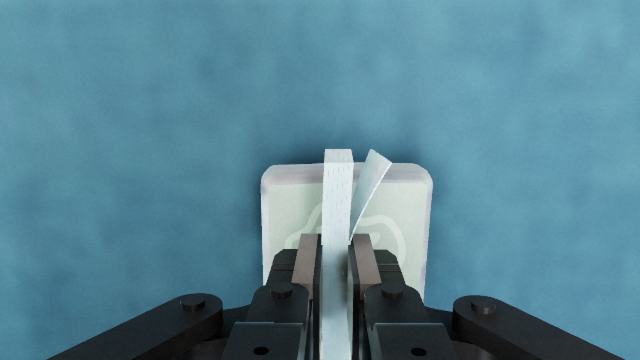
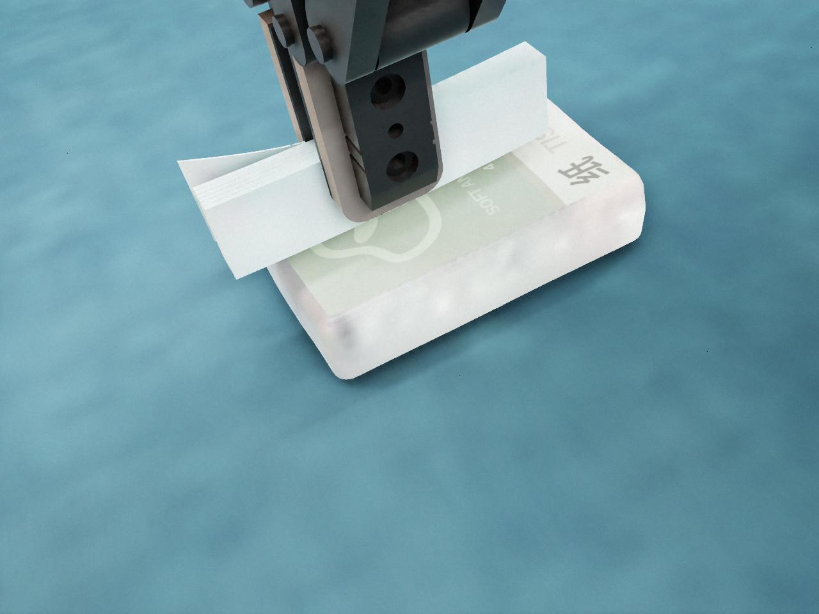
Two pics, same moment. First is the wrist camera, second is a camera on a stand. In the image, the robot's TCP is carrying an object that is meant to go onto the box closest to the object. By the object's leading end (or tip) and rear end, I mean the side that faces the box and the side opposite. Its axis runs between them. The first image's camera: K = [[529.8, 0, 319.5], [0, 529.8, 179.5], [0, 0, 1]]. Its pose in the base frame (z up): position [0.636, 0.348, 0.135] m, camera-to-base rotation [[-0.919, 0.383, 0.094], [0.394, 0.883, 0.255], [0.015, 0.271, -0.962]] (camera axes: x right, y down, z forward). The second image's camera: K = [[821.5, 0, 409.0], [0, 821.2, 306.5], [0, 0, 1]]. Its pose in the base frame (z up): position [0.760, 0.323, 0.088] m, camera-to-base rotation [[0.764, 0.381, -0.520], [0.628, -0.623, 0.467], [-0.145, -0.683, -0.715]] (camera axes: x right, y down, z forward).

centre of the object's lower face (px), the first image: (341, 264)
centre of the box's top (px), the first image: (346, 290)
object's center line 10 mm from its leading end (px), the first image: (342, 277)
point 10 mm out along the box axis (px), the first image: (348, 305)
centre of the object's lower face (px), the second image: (388, 190)
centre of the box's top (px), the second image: (431, 178)
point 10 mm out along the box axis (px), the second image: (425, 141)
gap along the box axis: 3.4 mm
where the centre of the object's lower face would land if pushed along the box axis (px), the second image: (390, 202)
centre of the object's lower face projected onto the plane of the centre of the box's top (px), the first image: (341, 259)
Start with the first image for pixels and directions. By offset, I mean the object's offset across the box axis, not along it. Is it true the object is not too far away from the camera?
Yes
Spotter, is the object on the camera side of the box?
Yes
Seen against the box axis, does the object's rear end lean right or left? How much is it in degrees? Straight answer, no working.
1° left
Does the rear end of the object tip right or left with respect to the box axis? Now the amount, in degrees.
1° left
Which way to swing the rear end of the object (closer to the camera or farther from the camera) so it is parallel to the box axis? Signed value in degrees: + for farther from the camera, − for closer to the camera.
1
